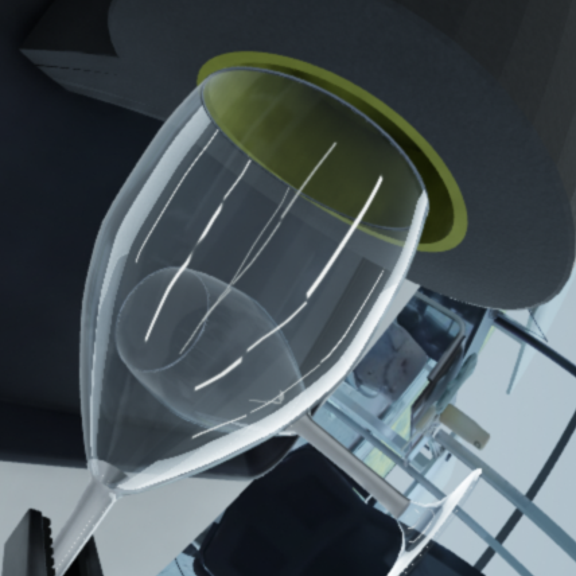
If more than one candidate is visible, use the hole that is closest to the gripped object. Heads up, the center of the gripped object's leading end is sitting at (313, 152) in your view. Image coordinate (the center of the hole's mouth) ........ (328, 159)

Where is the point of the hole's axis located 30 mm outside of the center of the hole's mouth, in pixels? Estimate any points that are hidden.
(277, 242)

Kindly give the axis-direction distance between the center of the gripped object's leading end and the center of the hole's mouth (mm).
1.3

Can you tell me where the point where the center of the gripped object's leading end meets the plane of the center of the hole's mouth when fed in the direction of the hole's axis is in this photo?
(315, 149)

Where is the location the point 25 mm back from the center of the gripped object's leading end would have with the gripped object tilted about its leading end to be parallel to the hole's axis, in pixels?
(269, 221)
